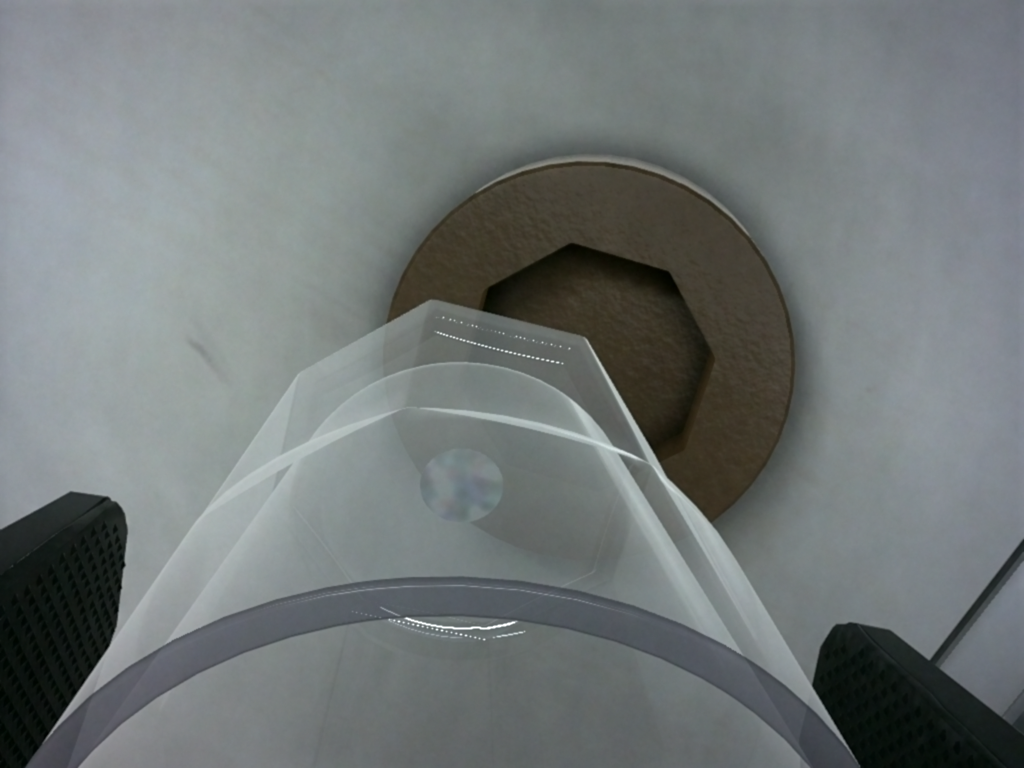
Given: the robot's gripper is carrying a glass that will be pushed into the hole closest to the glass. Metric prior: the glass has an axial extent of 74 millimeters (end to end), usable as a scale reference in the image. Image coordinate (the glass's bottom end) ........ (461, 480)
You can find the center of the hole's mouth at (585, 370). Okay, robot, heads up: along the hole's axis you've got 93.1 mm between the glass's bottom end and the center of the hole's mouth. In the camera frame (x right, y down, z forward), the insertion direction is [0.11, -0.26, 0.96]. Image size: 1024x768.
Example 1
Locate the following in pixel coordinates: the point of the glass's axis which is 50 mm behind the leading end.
(454, 745)

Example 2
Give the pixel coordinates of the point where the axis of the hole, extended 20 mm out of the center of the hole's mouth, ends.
(580, 397)

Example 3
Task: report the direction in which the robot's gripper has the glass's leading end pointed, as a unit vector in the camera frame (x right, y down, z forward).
[-0.03, -0.39, 0.92]

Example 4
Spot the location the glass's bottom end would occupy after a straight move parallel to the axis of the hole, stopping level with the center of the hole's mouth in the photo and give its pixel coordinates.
(528, 325)

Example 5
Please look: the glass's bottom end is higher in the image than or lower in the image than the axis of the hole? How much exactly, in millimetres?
Higher, 9.2 mm

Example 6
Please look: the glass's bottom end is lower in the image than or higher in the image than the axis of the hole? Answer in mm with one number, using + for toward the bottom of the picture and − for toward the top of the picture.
-9.2

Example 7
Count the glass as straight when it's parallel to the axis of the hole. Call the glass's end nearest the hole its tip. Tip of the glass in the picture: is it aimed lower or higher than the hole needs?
higher

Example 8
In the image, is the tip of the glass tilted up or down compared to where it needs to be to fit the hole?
up
